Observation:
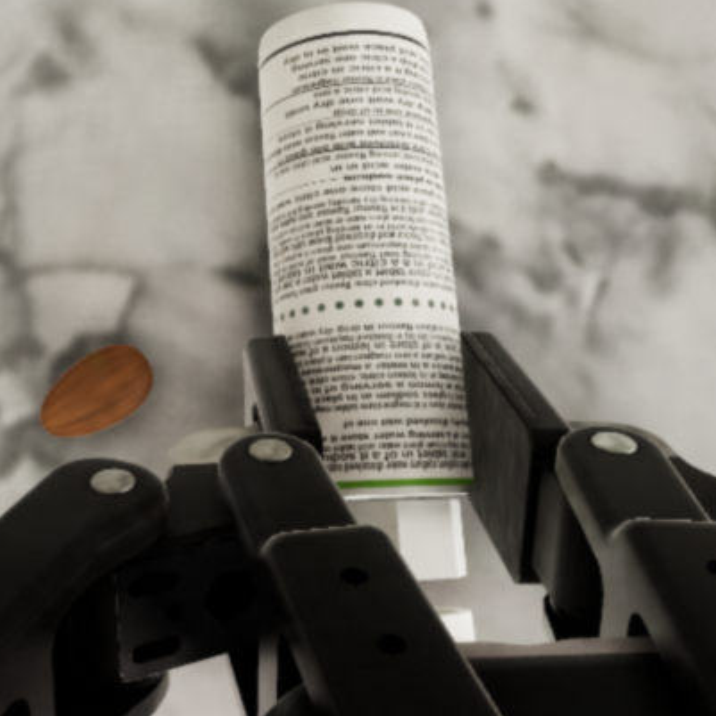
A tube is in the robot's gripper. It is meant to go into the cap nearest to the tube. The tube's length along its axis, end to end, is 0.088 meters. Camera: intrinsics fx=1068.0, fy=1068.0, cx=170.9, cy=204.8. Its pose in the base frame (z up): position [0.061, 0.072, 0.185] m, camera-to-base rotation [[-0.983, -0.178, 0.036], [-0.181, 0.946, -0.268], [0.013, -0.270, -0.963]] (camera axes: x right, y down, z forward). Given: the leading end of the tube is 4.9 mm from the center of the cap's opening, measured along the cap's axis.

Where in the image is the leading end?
[386, 577]
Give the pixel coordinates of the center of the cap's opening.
[371, 613]
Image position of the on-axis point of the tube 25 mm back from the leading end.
[372, 407]
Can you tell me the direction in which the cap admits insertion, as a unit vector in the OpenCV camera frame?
[0.04, 0.95, -0.30]
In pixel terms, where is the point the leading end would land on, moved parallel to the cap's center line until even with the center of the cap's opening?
[389, 612]
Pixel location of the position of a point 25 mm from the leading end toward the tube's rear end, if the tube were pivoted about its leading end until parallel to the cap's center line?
[370, 407]
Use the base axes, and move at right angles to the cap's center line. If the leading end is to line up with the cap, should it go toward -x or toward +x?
+x
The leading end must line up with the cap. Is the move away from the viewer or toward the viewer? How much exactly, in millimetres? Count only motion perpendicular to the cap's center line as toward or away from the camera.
Can't tell exactly from this view: probably between 4.0 mm toward and 13.0 mm away. I'd look again from closer, or from another side.
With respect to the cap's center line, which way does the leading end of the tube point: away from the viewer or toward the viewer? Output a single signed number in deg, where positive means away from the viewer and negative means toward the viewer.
1
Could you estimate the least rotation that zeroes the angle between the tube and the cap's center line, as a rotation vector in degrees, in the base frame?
[1, 0, 1]
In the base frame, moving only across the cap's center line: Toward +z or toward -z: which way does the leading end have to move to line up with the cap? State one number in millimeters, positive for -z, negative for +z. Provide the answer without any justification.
0.6
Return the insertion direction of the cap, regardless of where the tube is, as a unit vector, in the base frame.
[-0.22, 0.97, 0.04]
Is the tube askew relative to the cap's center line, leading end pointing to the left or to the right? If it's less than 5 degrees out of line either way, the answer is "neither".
neither
